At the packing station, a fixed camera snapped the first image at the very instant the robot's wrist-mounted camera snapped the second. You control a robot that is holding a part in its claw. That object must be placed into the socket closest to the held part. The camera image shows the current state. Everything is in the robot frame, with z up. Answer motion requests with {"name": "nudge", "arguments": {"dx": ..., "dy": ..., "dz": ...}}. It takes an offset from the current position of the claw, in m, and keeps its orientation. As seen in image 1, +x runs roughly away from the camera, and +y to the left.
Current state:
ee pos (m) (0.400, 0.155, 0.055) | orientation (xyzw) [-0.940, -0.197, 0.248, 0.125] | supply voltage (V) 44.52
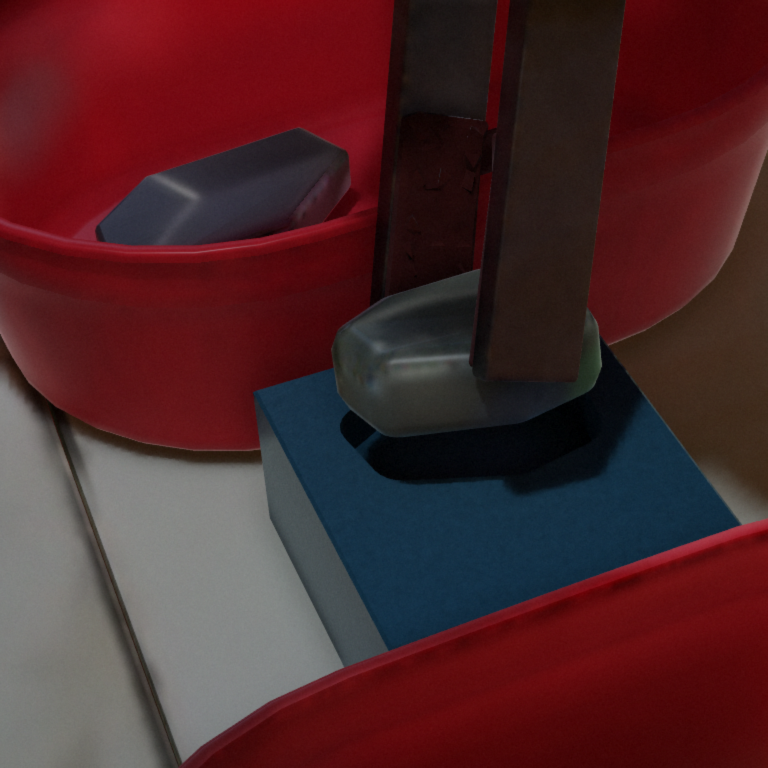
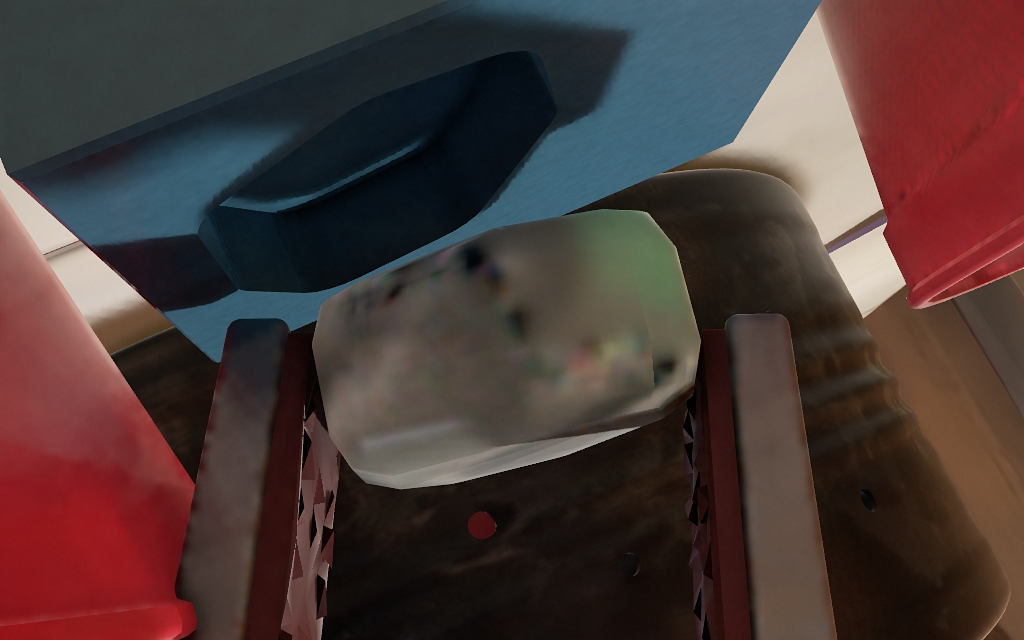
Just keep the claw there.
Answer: {"name": "nudge", "arguments": {"dx": 0.000, "dy": 0.000, "dz": 0.000}}
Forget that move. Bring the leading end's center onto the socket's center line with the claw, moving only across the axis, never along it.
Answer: {"name": "nudge", "arguments": {"dx": 0.006, "dy": 0.000, "dz": 0.000}}
